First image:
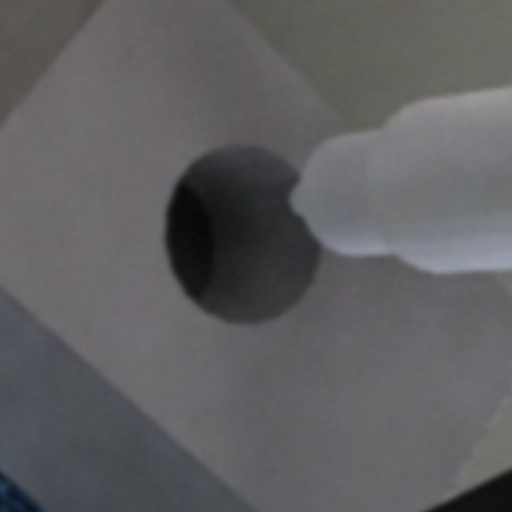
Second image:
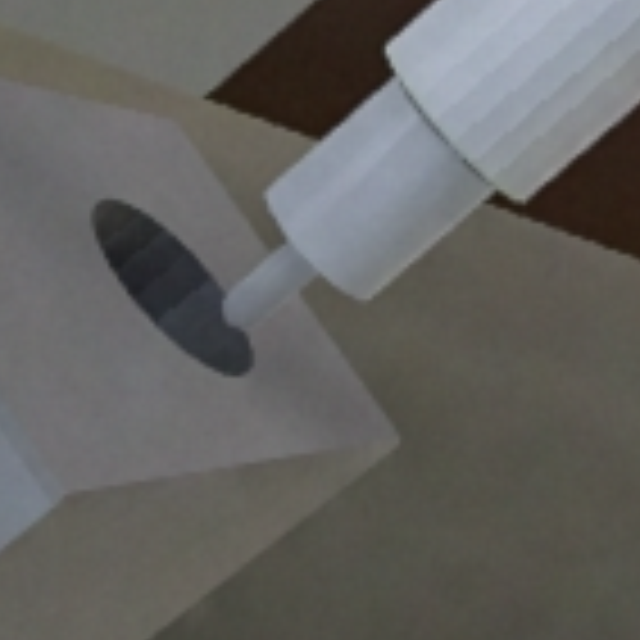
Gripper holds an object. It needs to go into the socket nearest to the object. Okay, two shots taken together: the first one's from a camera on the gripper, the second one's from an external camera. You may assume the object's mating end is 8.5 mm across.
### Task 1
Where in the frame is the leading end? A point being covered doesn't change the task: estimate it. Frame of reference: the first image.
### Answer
[298, 200]
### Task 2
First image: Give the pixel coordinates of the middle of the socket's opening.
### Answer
[245, 234]
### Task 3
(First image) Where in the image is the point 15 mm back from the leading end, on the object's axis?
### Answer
[414, 188]
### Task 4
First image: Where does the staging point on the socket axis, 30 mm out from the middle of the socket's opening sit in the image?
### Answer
[503, 201]
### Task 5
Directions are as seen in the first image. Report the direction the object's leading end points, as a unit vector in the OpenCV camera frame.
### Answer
[-0.67, 0.05, 0.75]
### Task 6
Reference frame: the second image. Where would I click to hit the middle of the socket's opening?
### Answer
[175, 287]
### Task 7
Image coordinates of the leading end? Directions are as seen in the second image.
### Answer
[229, 322]
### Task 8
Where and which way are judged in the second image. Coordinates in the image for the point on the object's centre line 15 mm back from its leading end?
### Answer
[418, 157]
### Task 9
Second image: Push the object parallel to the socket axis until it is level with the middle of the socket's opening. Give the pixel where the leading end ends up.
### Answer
[205, 341]
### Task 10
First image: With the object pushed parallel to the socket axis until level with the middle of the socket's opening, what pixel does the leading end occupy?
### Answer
[284, 202]
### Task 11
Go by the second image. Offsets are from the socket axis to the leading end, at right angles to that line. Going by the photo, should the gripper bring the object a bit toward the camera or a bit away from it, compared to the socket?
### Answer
A bit away from the camera, 2 mm.
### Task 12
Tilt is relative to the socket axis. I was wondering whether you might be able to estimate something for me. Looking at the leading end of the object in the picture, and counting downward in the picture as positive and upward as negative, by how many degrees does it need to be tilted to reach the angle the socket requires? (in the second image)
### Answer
-2°
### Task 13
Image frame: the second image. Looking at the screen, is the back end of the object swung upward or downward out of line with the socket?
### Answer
upward
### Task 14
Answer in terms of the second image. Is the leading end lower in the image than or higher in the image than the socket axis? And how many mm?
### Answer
4 mm lower
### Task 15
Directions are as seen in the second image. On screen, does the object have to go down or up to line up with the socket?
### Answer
Up
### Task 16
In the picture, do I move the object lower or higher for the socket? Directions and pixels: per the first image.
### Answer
Move it lower in the picture.
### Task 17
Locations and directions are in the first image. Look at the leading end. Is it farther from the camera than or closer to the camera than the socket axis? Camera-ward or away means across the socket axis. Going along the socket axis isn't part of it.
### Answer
farther
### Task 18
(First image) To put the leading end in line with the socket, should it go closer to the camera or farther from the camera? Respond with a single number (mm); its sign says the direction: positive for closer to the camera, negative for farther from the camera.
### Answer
4
